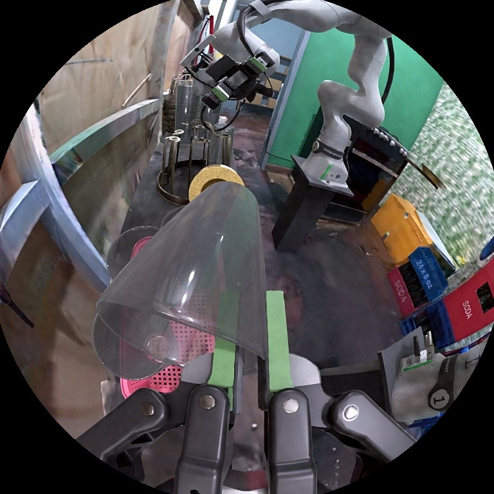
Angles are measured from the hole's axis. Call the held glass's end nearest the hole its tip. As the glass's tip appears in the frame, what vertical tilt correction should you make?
Tip tilted down
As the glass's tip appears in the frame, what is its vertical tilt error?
Tip tilted up
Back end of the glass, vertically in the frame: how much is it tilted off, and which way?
7°, down
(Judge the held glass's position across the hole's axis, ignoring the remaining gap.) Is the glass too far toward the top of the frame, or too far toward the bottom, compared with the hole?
Too far toward the top
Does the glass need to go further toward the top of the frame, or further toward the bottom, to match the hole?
Further toward the bottom
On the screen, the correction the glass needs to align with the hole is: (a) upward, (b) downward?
(b) downward
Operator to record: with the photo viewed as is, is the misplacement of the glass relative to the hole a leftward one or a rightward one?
Rightward
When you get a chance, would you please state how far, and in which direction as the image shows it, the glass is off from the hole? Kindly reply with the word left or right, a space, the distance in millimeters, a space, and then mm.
right 10.0 mm
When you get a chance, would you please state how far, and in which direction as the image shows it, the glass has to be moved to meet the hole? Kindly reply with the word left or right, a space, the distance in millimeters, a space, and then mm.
left 10.0 mm
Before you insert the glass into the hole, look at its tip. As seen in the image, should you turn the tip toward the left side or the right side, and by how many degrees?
The left side, 15 degrees
